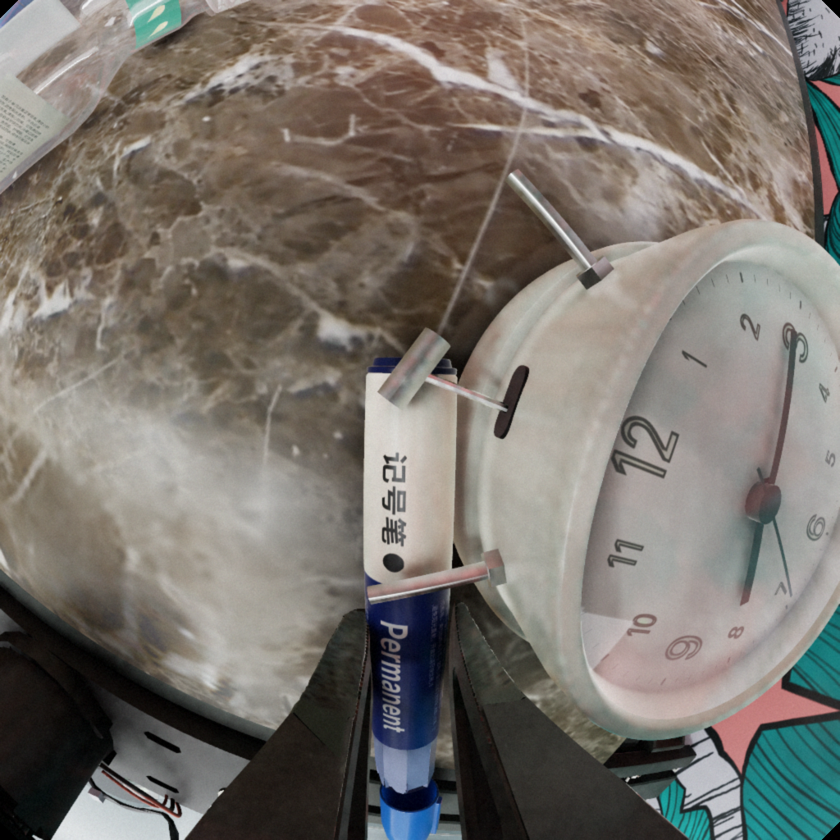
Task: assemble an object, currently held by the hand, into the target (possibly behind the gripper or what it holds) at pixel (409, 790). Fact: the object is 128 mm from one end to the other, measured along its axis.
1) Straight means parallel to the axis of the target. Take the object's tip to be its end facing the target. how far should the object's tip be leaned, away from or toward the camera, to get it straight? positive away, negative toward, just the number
-3°
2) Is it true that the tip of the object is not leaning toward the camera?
Yes
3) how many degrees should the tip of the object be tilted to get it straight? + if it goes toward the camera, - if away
+3°
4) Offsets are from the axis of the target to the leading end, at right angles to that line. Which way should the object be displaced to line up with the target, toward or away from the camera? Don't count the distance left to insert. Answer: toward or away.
away
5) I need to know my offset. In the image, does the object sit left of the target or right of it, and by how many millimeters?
Left of it, 1.5 mm
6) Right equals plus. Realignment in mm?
1.5 mm
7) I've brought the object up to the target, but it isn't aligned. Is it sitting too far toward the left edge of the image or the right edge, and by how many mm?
The left edge, 1.5 mm
